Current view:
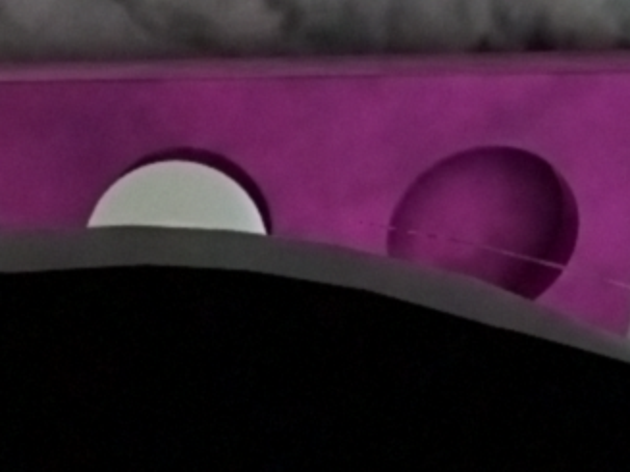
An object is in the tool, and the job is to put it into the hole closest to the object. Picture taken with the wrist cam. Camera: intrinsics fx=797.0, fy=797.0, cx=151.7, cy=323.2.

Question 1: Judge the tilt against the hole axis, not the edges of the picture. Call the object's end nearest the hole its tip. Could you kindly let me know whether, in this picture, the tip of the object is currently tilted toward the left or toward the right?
The tip is tilted toward the left.

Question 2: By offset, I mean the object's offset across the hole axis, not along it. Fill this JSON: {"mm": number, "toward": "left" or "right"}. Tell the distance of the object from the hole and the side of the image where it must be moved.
{"mm": 0.9, "toward": "right"}

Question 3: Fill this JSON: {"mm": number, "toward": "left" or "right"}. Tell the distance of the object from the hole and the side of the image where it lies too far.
{"mm": 0.9, "toward": "left"}

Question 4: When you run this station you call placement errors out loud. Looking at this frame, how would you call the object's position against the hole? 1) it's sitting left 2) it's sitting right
1

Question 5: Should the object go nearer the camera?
No

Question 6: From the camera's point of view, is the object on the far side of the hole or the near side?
The near side
